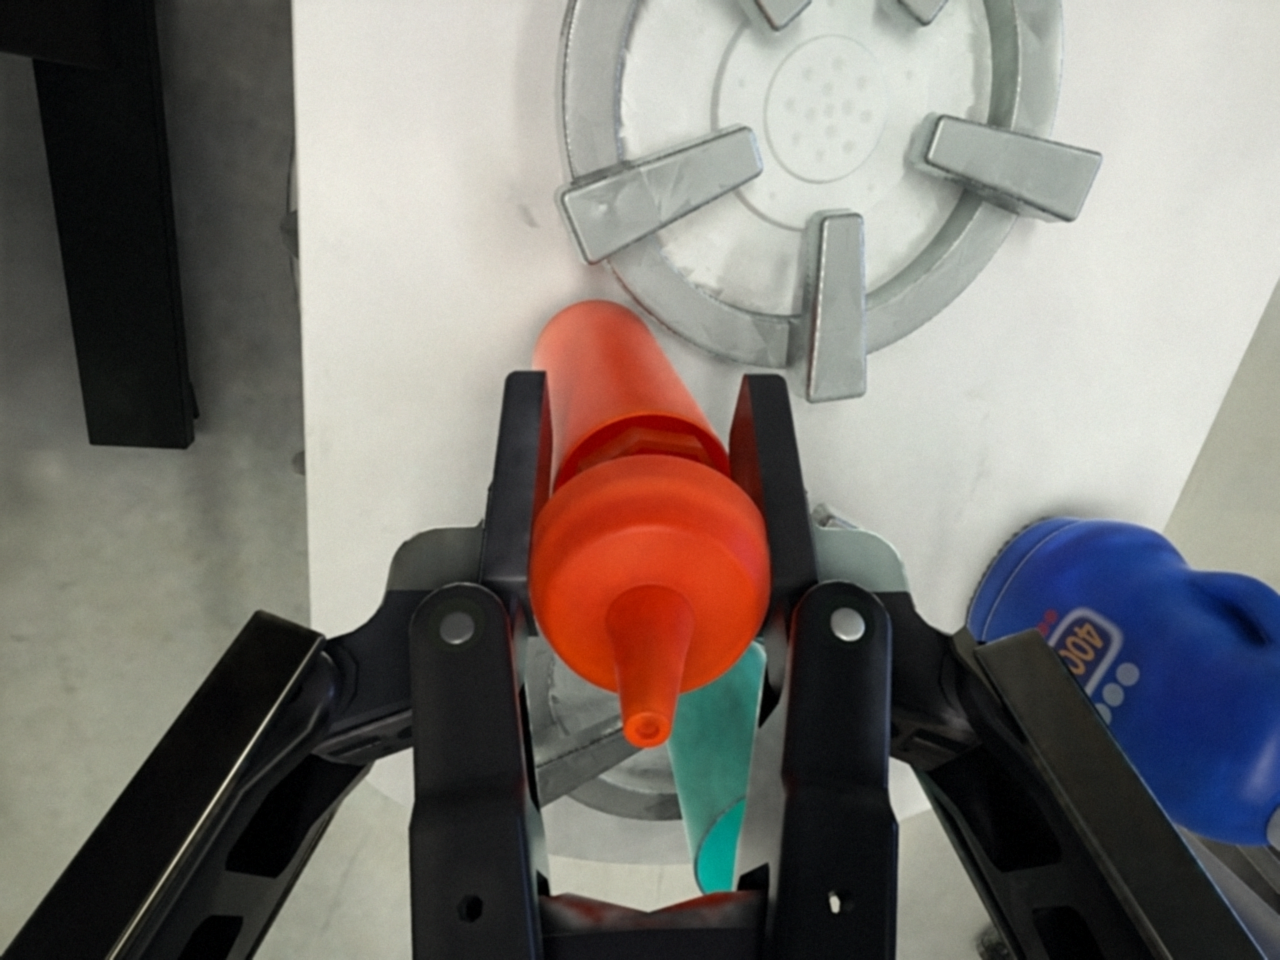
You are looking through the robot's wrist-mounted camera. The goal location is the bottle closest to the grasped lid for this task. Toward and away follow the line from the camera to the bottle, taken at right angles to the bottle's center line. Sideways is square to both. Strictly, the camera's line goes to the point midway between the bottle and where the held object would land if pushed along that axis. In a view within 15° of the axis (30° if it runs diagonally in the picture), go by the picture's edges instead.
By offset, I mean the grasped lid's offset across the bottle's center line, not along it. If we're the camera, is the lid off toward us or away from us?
toward us
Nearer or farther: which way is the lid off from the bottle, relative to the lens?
Nearer
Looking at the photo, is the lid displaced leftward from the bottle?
Yes
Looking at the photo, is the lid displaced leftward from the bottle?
Yes
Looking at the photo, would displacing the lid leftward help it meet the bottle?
No
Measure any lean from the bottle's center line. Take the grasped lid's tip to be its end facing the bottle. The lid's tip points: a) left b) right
b
